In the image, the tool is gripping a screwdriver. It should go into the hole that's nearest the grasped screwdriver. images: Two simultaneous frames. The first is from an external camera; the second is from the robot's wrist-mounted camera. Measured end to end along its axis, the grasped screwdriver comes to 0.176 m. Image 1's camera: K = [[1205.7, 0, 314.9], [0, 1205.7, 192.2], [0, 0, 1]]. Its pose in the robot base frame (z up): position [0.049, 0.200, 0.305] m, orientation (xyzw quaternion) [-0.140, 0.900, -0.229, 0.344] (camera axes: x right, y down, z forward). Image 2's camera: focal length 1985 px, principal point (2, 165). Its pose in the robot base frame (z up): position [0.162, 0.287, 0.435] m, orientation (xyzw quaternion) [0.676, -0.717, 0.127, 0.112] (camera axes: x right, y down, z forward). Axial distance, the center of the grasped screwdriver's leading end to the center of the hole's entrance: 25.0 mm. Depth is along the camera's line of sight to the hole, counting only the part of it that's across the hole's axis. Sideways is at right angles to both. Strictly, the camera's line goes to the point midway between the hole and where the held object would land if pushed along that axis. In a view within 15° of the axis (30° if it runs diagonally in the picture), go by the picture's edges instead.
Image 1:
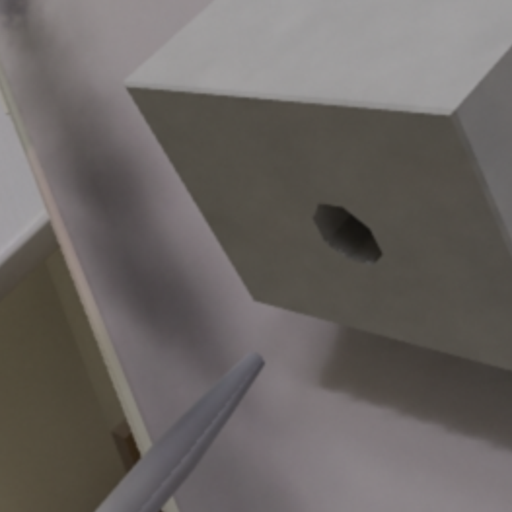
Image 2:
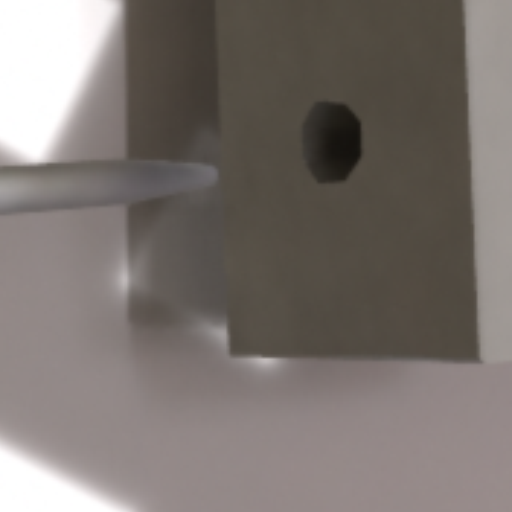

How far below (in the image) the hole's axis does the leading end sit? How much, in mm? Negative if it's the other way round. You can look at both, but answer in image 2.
4.7
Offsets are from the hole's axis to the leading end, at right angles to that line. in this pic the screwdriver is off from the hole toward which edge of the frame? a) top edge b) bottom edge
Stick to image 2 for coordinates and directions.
b
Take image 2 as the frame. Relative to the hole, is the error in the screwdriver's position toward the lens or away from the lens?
Toward the lens
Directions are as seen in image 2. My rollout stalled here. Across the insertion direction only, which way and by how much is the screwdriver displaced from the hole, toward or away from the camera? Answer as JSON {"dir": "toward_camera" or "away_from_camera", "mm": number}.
{"dir": "toward_camera", "mm": 1.9}
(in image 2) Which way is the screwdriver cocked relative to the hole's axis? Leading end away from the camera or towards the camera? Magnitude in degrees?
1° away
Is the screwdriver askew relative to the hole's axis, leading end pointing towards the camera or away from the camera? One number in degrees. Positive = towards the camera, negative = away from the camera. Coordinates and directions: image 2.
-1
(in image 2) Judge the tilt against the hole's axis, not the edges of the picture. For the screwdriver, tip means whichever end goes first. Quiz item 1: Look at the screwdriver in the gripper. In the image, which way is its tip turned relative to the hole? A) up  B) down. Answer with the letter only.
A
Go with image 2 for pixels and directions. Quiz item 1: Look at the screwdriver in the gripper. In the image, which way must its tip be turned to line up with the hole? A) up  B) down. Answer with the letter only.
B
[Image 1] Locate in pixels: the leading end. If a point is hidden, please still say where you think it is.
(258, 357)
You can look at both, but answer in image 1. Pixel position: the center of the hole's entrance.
(347, 236)
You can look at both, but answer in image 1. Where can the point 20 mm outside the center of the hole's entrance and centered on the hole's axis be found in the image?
(262, 331)
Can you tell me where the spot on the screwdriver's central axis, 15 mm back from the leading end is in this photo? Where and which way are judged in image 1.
(188, 441)
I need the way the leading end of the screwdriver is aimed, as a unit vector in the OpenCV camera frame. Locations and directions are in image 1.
[0.56, -0.64, 0.53]
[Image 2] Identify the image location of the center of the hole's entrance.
(329, 141)
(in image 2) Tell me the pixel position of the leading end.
(212, 174)
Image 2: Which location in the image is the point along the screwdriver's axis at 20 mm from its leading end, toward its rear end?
(102, 183)
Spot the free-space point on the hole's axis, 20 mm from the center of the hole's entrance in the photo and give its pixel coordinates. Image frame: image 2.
(229, 140)
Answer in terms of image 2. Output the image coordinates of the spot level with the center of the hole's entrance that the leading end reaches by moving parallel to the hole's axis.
(339, 174)
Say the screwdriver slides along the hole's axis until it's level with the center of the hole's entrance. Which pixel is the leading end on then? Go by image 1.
(367, 232)
